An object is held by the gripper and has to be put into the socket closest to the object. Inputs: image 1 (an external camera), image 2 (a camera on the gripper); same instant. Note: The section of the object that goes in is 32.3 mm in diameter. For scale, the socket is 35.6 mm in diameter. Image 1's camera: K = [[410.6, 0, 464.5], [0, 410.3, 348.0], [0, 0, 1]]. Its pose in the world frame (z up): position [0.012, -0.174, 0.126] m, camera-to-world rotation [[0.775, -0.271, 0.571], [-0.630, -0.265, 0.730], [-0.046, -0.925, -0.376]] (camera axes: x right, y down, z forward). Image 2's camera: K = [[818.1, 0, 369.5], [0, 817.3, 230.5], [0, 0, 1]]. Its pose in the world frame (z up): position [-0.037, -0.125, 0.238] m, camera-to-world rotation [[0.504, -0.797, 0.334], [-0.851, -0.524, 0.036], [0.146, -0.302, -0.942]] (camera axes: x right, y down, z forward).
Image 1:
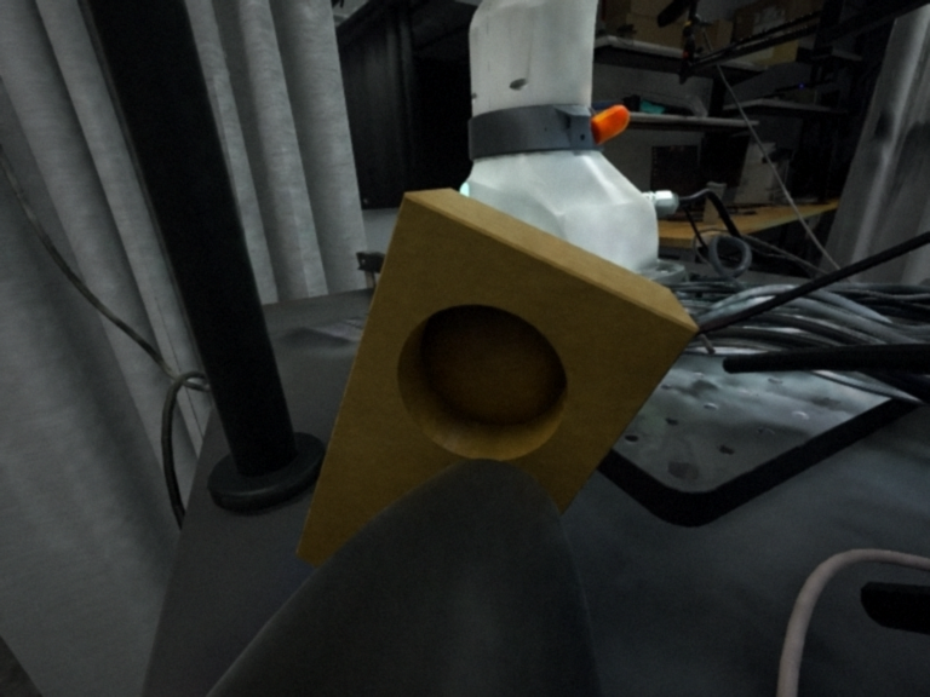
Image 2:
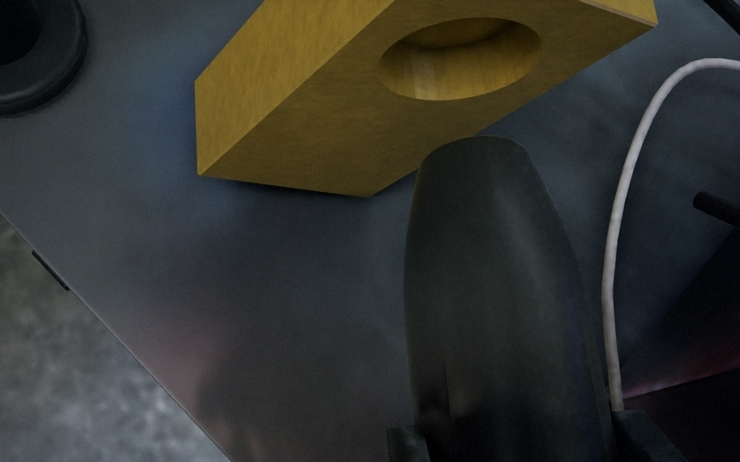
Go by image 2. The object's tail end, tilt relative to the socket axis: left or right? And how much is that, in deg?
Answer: 0°

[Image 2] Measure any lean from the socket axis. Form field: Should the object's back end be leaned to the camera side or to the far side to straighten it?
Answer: The back end should be leaned 6° to the far side.

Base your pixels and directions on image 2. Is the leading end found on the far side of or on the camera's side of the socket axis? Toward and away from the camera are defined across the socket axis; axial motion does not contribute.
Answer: far side

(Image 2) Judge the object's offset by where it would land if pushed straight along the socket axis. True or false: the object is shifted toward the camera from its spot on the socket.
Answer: False
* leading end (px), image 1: (492, 515)
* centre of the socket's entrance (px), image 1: (478, 388)
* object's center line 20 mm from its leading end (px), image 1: (460, 607)
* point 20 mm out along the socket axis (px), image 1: (449, 445)
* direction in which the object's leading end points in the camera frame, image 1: [0.29, -0.27, 0.92]
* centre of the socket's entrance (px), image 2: (459, 62)
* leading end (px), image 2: (472, 159)
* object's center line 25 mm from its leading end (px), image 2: (487, 259)
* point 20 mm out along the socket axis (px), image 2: (471, 148)
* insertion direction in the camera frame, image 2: [-0.09, -0.95, 0.29]
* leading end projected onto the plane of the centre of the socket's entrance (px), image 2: (464, 100)
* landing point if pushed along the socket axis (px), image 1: (506, 463)

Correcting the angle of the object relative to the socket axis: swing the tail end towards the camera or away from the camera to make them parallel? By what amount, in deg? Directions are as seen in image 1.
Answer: 5° away

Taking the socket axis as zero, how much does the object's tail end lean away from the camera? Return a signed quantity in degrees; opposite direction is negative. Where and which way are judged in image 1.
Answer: -5
